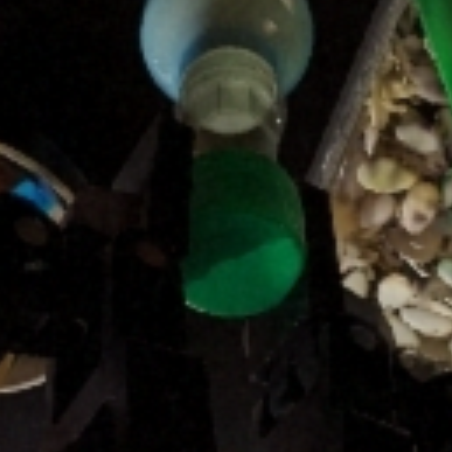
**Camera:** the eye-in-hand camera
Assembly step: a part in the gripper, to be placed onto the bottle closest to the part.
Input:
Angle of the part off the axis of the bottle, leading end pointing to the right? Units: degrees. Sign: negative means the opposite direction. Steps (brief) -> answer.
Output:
Leading end at (231, 204)
10 mm back along its center line: (232, 236)
If it were straight, that would be at (232, 232)
The difference has a component of 0.3 px to the left
At about 5.65 px/mm, that's 0.3 / 5.65 = 0.1 mm
Its tail end leans asin(0.1 / 10) = 1° that way, so its leading end points to the right
Final answer: 1

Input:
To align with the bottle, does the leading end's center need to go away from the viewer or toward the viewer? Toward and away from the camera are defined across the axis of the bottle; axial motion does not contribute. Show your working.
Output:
Leading end at (231, 204), bottle at (232, 150)
Gap along the axis ≈ 29.4 mm
Pushed straight on, it lands at (228, 133)
Its miss has a component of 17.1 px toward the viewer
Scale that way ≈ 4.14 px/mm
Offset = 17.1 / 4.14 = 4.1 mm
Final answer: Away

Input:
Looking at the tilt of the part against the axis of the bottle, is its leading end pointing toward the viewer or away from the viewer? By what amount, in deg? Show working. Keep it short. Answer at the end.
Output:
If it were straight, the part would be seen about 31° from end-on
It's seen about 35° from end-on
Its tail end leans 35 - 31 = 4° away from the viewer, so its leading end points toward the viewer
Final answer: Toward, 4 degrees
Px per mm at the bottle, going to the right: 4.7
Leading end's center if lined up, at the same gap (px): (235, 222)
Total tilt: 5 degrees
